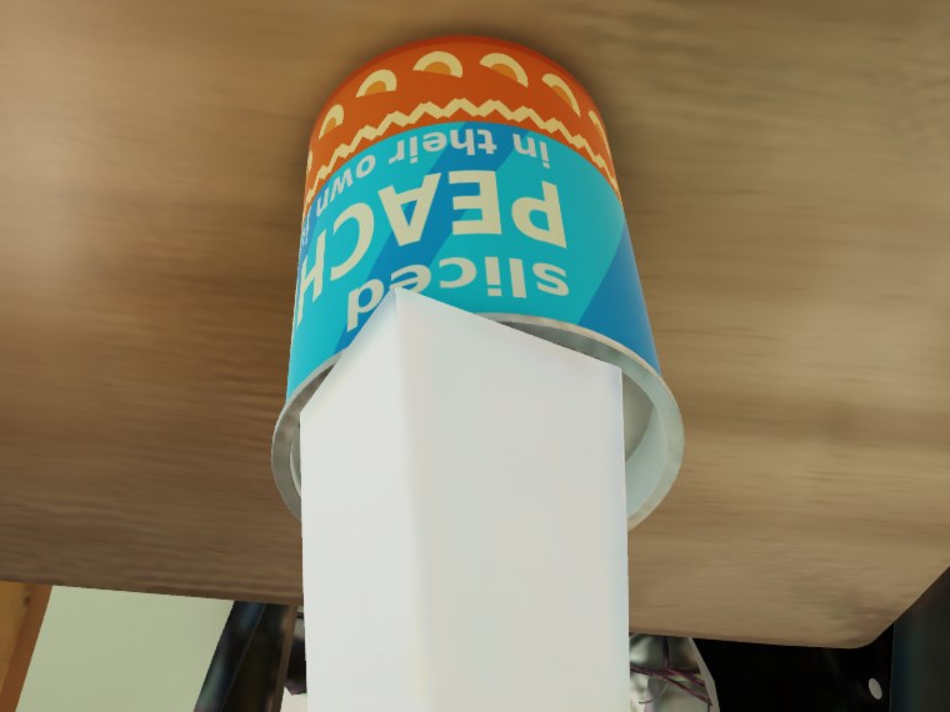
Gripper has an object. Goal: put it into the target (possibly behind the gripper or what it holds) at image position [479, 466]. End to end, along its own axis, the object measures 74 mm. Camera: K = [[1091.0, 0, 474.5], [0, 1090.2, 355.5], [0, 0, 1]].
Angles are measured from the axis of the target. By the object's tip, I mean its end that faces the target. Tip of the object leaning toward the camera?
Yes

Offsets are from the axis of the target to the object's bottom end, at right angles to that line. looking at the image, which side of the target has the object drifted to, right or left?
left

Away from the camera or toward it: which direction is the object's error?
Toward the camera.

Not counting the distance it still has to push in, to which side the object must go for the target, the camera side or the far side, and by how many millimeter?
To the far side, 22.3 mm.
